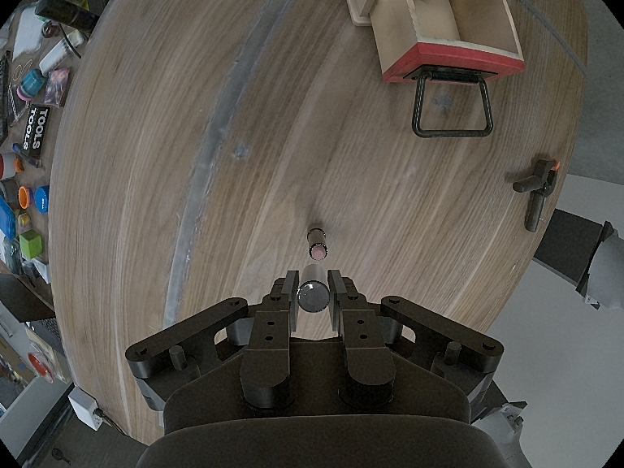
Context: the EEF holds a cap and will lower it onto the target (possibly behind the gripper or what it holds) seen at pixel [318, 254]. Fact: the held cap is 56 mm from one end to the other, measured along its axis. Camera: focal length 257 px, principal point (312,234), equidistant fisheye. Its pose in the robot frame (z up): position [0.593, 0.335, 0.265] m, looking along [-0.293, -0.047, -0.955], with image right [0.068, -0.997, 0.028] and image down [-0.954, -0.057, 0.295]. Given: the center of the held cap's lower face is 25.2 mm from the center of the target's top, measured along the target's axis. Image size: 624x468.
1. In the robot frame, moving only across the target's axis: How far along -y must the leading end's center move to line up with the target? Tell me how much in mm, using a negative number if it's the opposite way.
4

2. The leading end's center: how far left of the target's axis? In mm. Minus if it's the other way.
6

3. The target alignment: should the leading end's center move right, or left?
Right

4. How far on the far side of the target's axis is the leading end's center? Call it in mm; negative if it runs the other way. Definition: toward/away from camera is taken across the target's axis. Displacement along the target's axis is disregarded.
6

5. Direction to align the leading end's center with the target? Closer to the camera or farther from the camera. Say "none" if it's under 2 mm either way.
Closer

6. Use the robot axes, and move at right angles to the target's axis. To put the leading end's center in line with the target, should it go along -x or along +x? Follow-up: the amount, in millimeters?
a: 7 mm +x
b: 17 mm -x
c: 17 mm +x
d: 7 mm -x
a

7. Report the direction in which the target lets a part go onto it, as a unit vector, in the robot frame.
[0.00, 0.00, -1.00]

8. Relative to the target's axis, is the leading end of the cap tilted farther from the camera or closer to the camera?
Farther

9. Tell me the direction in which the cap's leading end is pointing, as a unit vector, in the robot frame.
[-0.26, -0.05, -0.97]
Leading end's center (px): (313,276)
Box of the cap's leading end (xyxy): [301, 263, 326, 288]
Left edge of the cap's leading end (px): (301,277)
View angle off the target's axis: 22 degrees
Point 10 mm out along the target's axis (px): (319,259)
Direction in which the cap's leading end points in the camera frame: [0.01, -0.04, 1.00]
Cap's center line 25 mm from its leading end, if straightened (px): (315,293)
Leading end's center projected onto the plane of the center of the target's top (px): (312,262)
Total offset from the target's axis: 9 mm
